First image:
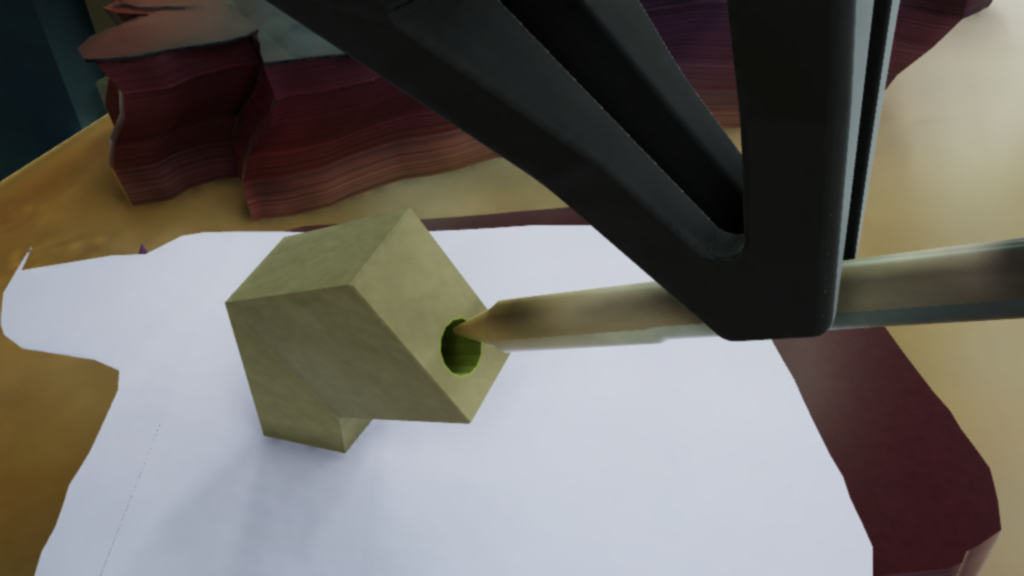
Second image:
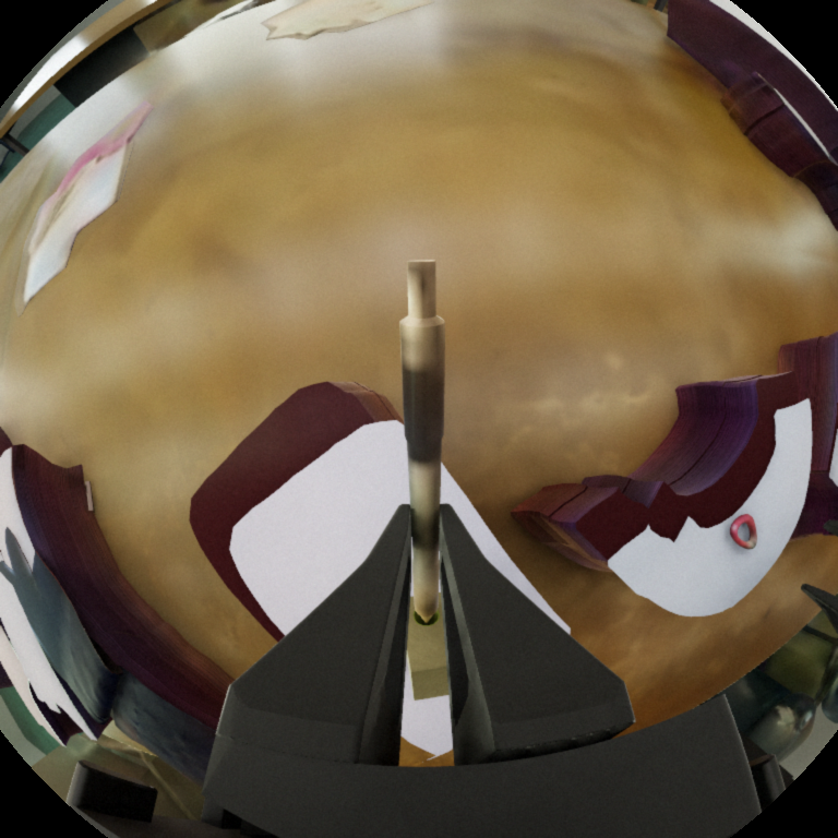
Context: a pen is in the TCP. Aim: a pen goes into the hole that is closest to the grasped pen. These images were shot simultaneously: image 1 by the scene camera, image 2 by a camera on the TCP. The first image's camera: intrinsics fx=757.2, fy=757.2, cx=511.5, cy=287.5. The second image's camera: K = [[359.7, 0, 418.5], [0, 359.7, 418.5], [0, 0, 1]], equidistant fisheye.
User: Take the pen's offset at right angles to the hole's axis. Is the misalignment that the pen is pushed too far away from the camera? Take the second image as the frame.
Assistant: No
